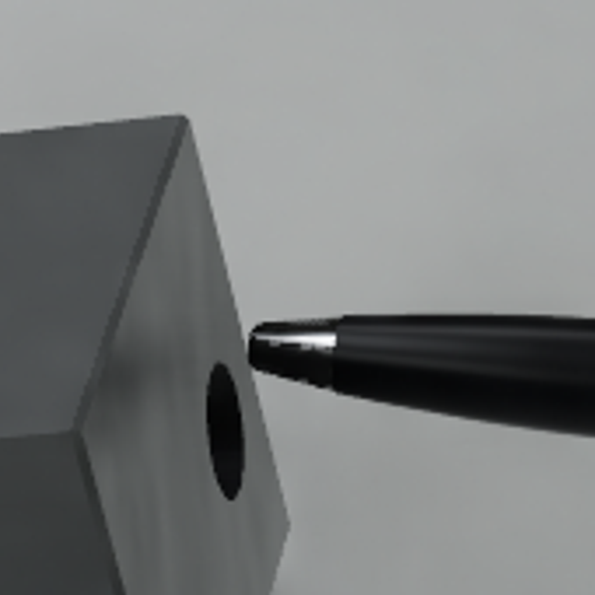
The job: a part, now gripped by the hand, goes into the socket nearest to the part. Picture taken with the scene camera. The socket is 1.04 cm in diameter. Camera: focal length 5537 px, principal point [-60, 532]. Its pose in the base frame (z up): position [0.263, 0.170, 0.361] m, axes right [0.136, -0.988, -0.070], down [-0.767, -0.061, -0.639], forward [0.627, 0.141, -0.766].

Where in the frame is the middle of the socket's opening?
[225, 431]
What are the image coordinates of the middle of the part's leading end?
[251, 346]
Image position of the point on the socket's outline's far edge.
[243, 428]
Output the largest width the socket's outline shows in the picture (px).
139 px
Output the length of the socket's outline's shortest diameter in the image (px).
36 px
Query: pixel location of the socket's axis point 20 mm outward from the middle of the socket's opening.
[487, 407]
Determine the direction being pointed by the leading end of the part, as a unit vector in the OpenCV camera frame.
[-0.95, -0.10, 0.29]
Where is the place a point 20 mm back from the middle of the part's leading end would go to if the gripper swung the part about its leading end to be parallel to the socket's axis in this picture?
[516, 320]
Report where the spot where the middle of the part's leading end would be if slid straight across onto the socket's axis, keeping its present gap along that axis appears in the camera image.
[270, 427]
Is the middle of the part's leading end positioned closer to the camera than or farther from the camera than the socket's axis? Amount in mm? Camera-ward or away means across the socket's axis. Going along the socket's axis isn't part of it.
Closer, 4 mm
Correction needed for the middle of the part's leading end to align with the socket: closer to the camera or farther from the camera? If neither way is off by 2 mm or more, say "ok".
Farther
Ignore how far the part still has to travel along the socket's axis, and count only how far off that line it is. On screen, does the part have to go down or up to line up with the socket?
Down
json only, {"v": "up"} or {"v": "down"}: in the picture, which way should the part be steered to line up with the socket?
{"v": "down"}
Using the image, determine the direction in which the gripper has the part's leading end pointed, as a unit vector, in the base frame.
[0.13, 0.99, -0.09]
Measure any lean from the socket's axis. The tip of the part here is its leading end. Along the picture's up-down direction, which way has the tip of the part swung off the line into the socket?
Upward
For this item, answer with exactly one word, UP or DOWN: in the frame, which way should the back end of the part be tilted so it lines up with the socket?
UP
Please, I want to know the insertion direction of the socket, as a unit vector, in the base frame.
[0.00, 0.98, -0.22]
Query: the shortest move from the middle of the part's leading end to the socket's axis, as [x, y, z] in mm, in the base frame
[-2.1, -1.5, -6.6]
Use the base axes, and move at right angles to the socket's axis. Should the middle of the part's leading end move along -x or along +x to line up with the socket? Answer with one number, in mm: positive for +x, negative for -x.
-2
